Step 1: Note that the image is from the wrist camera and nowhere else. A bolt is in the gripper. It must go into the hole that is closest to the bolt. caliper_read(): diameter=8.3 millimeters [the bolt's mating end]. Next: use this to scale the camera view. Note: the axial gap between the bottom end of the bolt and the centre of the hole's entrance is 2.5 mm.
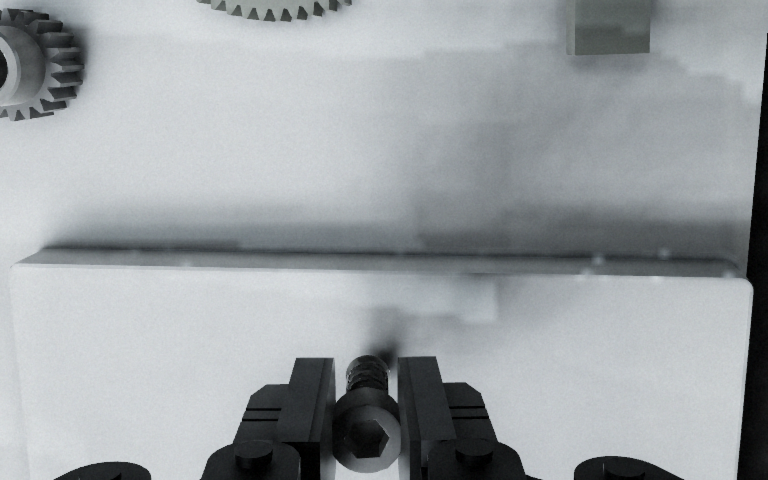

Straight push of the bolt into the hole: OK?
Not yet. Tilt the bolt's tail end 6° left and 3° to the far side, pivoting on its leading end. Then guide it straight in.
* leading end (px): [367, 379]
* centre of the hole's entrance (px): [368, 376]
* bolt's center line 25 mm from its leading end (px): [366, 431]
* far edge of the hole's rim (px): [361, 395]
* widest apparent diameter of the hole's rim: 44 px
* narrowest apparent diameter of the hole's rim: 41 px
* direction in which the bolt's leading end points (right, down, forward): [-0.01, -0.21, 0.98]
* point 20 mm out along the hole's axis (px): [354, 417]
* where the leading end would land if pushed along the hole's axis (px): [369, 374]
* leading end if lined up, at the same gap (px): [366, 381]
